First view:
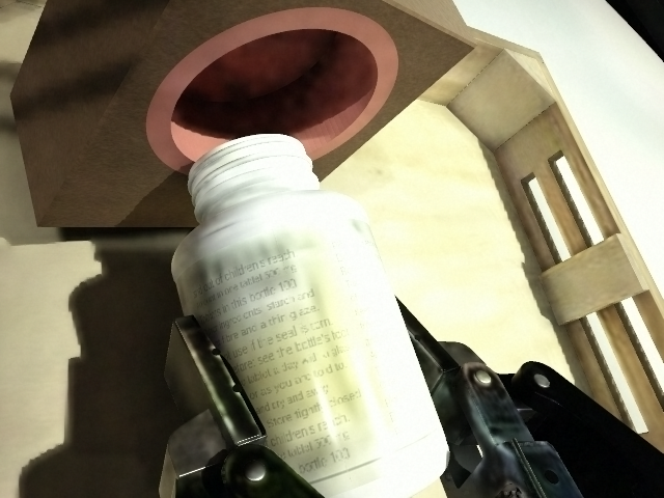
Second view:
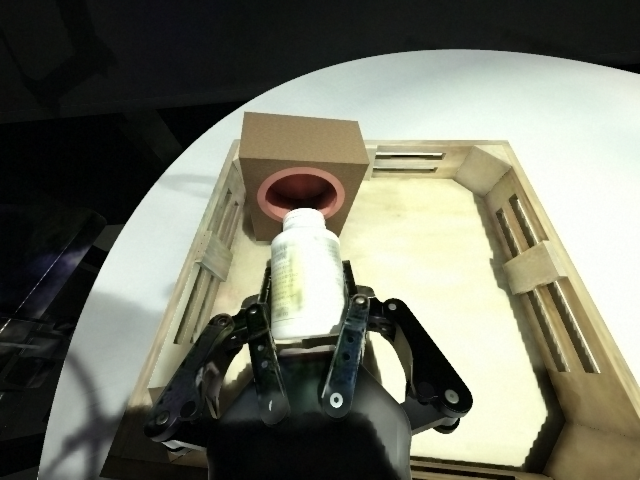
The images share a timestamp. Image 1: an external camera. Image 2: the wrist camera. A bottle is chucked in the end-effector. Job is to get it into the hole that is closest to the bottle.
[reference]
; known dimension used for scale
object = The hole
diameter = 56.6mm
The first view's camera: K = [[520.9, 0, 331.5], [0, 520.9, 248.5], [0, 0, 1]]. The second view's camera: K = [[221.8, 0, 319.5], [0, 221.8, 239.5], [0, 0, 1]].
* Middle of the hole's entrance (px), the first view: (278, 111)
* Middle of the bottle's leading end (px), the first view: (248, 164)
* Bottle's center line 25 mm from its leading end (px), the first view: (271, 242)
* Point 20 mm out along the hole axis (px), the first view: (304, 174)
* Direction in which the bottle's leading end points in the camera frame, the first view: [-0.31, -0.92, 0.24]
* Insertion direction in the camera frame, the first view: [-0.35, -0.89, 0.30]
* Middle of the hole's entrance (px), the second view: (301, 200)
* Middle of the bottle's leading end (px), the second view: (303, 219)
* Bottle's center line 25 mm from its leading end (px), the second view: (305, 245)
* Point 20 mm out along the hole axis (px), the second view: (303, 221)
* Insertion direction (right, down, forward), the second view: [-0.09, -0.86, 0.50]
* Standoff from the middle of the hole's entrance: 2.5 mm
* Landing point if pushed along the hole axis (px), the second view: (303, 216)
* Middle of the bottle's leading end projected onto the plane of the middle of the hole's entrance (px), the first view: (245, 157)

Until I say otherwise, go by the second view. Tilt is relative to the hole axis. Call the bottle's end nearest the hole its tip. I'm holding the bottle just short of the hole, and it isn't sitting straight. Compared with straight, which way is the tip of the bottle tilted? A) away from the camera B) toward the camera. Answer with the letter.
B

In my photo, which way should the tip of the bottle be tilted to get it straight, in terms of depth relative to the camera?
Away from the camera

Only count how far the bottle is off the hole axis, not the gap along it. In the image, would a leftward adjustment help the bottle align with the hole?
Yes

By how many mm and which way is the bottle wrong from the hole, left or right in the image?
0.7 mm right

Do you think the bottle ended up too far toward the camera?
No

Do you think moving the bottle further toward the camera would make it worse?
No

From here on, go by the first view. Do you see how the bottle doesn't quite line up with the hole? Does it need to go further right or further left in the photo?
It needs to go further right.

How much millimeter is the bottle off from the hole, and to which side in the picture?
13.3 mm to the left
